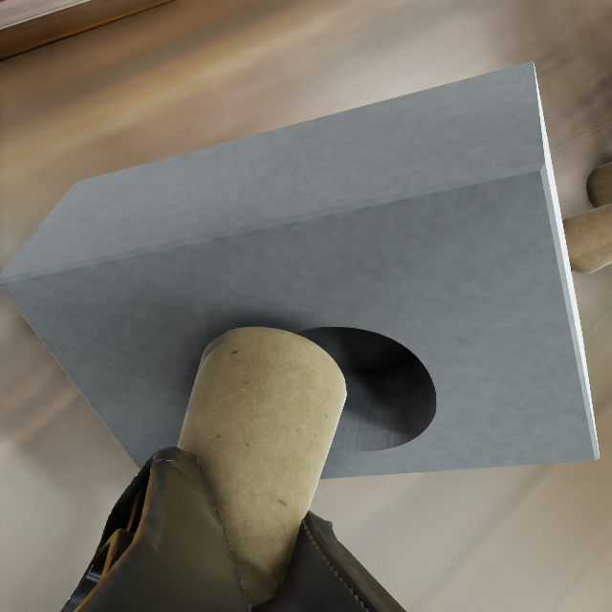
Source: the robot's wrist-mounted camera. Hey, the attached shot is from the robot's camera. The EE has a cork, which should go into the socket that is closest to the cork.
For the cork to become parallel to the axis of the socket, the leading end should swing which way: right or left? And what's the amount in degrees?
0°
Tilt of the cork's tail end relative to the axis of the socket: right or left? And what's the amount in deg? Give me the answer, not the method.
0°
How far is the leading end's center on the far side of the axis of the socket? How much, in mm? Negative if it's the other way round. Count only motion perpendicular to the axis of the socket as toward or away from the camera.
-1.4
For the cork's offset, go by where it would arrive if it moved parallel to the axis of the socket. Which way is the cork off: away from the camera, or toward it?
toward
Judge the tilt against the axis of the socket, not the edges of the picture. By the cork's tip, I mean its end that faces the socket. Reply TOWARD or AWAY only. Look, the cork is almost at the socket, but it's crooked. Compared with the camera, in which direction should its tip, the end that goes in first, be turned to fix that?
AWAY
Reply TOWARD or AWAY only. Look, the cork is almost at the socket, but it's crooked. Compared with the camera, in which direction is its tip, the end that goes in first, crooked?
TOWARD
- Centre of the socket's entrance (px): (347, 393)
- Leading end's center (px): (274, 377)
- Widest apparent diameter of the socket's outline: 181 px
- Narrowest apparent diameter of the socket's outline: 122 px
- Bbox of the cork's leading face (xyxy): [202, 325, 346, 423]
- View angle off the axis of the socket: 48°
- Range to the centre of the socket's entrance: 10.7 cm
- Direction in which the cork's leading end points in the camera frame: [0.20, -0.69, 0.69]
